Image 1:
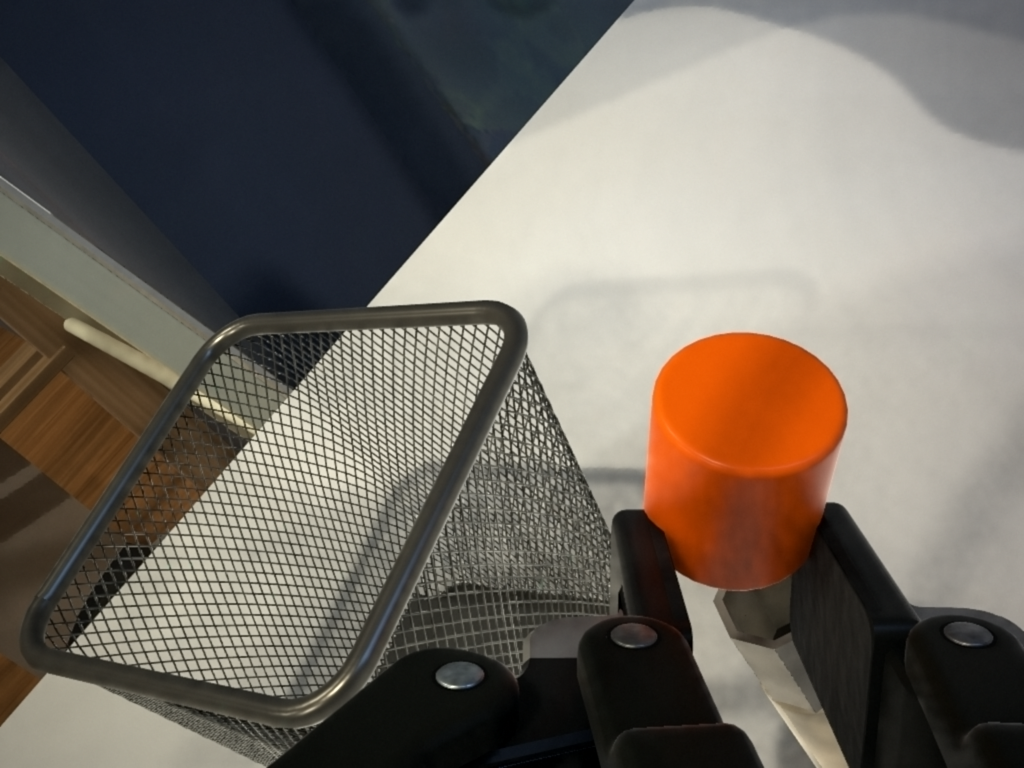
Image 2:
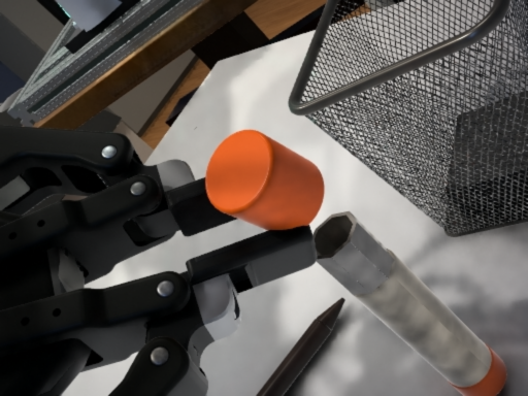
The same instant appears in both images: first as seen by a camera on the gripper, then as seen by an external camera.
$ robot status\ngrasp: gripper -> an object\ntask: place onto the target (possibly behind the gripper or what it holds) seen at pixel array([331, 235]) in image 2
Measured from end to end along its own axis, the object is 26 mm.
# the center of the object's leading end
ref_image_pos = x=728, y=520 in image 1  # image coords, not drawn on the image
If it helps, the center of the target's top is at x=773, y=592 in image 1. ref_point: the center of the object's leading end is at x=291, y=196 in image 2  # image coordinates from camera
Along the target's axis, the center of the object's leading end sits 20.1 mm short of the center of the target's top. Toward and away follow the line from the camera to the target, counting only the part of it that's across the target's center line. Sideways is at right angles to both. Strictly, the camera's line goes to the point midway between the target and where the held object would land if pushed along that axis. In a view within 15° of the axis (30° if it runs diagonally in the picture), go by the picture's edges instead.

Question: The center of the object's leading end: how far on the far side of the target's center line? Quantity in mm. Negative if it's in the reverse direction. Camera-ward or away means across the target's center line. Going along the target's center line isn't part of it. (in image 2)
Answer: 0.1
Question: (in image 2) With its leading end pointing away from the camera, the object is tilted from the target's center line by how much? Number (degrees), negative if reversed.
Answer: 23
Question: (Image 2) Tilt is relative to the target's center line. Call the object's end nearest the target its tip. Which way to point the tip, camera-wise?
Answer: Toward the camera.
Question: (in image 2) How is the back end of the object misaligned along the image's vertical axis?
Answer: Tilted down
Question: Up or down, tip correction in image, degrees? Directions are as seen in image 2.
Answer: Down 11°
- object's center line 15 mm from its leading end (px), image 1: x=740, y=454
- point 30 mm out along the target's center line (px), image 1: x=704, y=480
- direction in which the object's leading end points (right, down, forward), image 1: [0.03, 0.67, 0.74]
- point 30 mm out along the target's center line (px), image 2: x=271, y=176
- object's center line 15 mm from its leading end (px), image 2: x=262, y=182
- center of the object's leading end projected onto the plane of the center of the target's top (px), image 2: x=331, y=235
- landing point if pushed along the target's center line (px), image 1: x=773, y=592
